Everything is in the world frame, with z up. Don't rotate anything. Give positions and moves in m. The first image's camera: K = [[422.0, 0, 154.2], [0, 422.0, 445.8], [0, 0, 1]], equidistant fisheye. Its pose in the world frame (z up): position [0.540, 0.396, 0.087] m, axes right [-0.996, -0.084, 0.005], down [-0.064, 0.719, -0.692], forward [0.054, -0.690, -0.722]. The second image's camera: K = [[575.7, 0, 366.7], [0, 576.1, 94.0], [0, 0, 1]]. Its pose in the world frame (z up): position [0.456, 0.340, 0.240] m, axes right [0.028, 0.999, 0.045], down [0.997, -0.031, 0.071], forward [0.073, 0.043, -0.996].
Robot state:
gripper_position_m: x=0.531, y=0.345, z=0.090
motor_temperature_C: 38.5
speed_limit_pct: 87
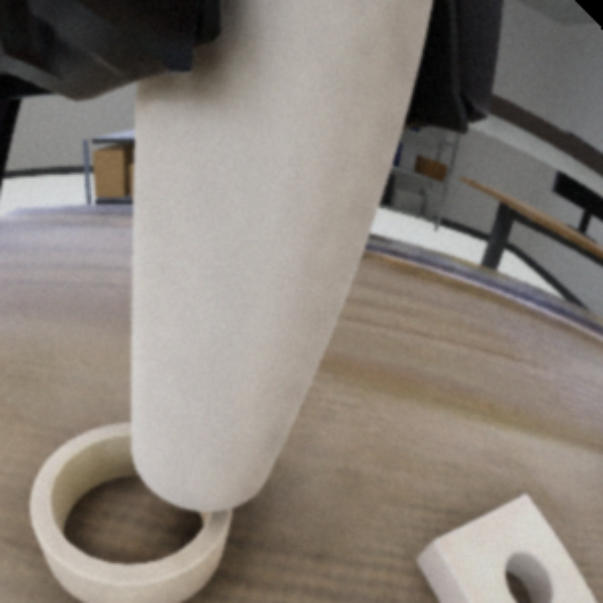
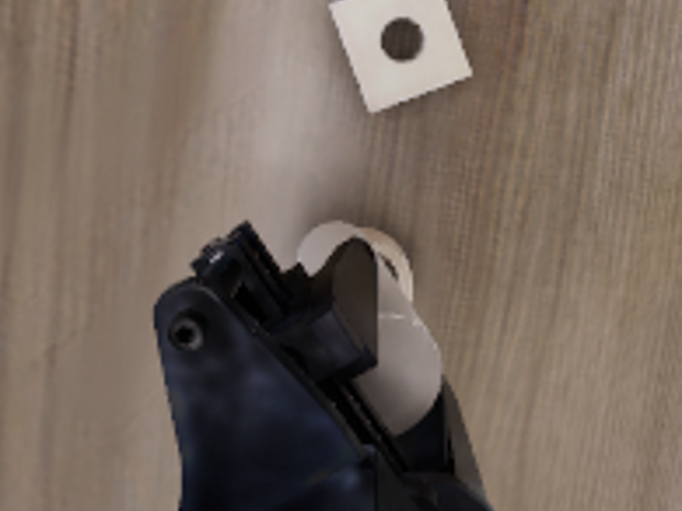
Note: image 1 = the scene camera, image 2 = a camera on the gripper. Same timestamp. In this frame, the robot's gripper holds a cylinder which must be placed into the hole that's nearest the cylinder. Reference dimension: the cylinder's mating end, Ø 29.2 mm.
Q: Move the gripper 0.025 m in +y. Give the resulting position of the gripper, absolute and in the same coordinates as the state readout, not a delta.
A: x=0.531, y=0.370, z=0.090
